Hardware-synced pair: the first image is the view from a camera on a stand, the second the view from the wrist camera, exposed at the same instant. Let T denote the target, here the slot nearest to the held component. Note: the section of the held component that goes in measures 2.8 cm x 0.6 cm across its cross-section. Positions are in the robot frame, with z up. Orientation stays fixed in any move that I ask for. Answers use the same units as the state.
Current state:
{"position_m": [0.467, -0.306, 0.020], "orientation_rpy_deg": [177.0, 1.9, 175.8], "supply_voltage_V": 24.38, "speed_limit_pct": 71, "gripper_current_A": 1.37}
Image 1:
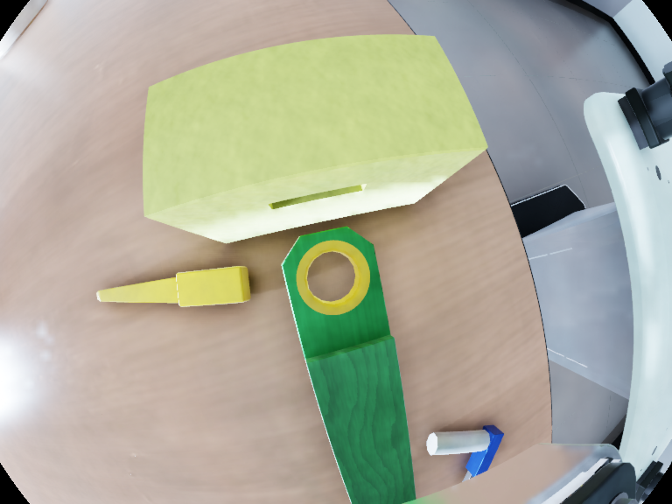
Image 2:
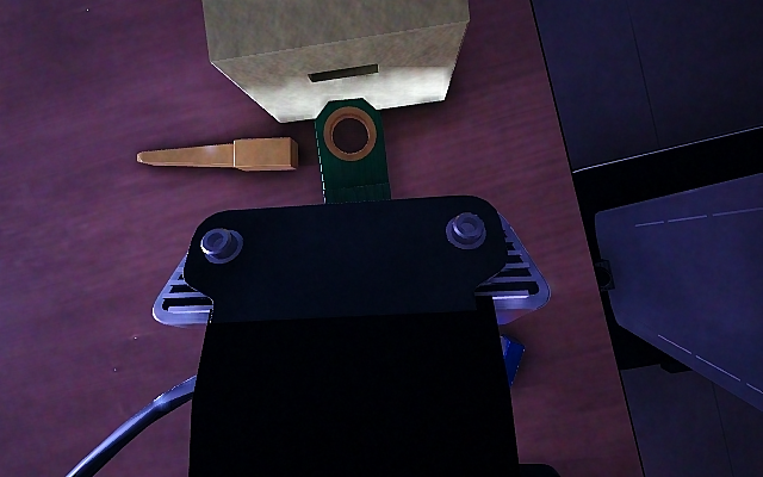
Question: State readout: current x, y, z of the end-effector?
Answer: [0.467, -0.306, 0.020]
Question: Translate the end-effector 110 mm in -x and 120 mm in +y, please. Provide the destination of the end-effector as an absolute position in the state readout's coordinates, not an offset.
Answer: [0.357, -0.186, 0.020]
